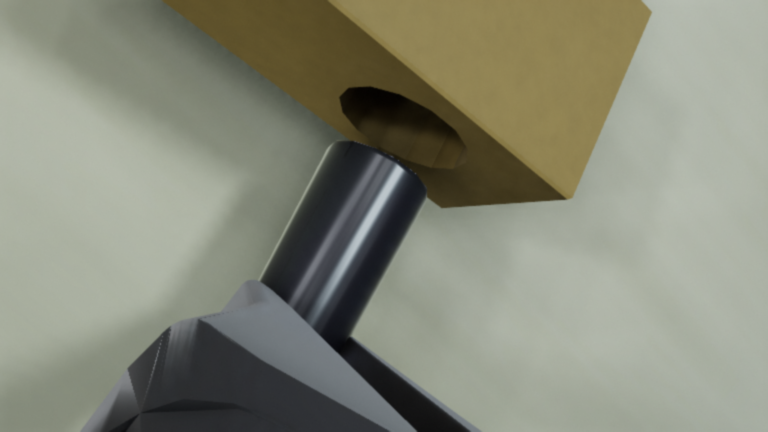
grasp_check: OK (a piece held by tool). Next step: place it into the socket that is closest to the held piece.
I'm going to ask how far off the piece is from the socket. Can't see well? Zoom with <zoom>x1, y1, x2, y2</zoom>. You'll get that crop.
<zoom>250, 30, 560, 340</zoom>
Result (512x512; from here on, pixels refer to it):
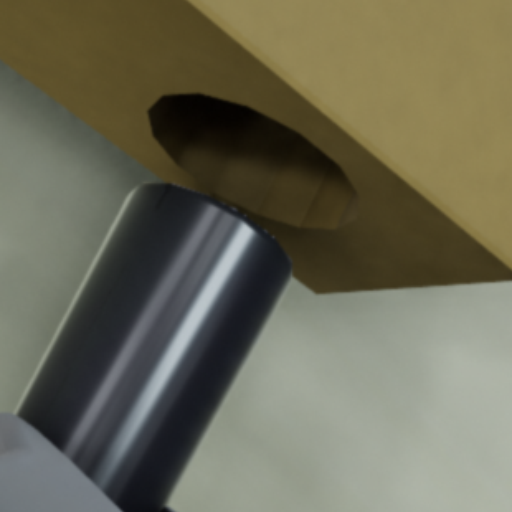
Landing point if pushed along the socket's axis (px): (238, 183)
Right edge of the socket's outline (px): (356, 219)
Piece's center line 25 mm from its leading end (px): (95, 451)
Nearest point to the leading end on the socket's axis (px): (225, 215)
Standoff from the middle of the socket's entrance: 6.0 mm
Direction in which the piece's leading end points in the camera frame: [0.45, -0.85, 0.28]
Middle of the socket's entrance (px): (252, 164)
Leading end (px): (213, 232)
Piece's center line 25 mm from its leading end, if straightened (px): (98, 452)

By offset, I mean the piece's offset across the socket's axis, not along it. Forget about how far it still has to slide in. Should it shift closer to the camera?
Yes
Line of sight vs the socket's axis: 67°
